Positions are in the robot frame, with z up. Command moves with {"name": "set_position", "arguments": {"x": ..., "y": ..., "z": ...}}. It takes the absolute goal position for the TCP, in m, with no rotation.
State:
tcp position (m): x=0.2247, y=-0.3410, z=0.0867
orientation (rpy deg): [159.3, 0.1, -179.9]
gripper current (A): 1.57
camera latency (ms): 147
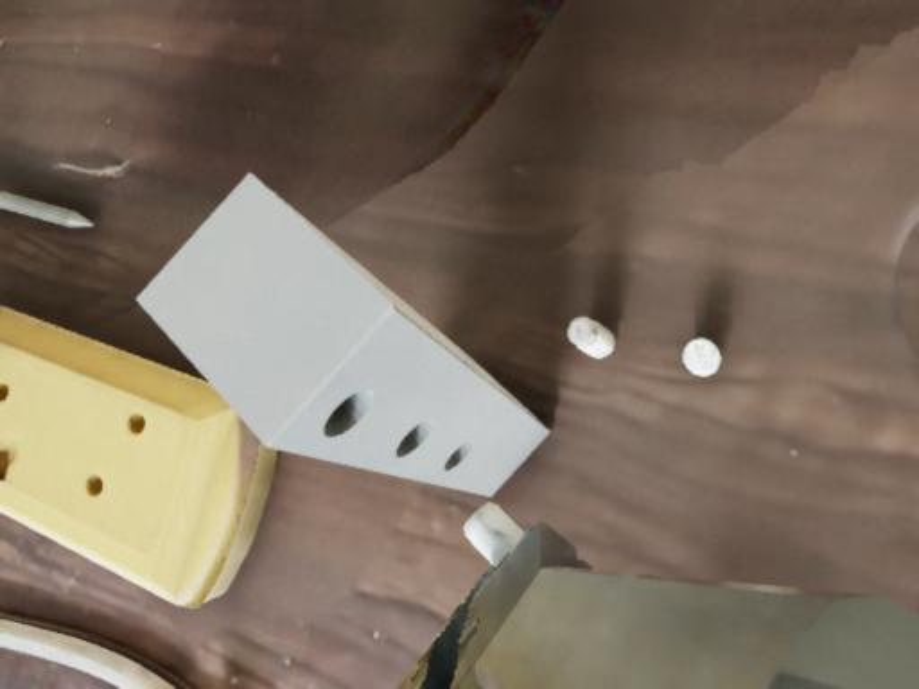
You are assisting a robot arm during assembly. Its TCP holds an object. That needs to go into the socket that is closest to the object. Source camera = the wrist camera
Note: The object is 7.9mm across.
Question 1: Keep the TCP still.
{"name": "set_position", "arguments": {"x": 0.2247, "y": -0.3410, "z": 0.0867}}
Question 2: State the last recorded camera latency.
147 ms
